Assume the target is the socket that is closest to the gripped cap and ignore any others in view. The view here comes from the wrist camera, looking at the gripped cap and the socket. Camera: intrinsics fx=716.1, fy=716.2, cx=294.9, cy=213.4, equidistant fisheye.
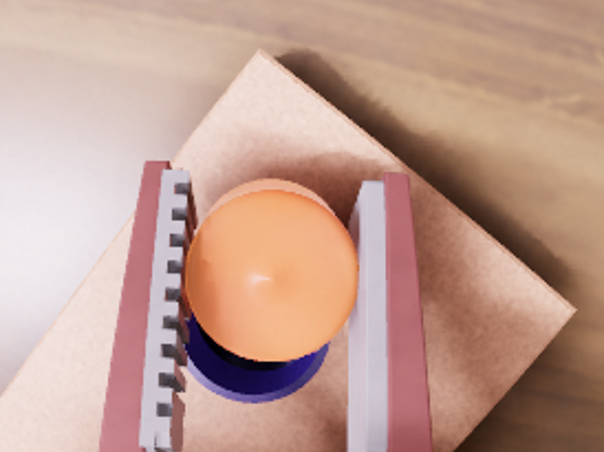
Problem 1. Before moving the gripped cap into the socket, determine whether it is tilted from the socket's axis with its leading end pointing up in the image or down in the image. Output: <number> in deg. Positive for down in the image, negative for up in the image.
0

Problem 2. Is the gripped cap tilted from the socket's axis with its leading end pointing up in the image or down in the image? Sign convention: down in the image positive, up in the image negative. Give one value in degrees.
0

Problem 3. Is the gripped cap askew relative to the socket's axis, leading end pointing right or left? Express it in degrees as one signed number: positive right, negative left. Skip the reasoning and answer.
-5

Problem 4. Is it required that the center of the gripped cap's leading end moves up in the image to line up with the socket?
No

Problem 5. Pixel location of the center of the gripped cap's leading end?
[270, 253]

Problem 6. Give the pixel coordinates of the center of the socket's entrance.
[250, 328]

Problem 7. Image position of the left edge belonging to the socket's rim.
[180, 326]

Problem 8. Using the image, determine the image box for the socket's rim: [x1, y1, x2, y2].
[180, 257, 322, 394]

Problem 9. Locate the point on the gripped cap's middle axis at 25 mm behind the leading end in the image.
[272, 279]

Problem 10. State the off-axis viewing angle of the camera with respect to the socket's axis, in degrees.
16 degrees

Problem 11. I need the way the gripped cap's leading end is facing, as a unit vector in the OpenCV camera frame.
[-0.04, -0.10, 0.99]

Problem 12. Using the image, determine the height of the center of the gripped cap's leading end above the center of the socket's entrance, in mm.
5 mm

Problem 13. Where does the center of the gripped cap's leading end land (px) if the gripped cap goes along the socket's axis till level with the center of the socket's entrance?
[272, 249]
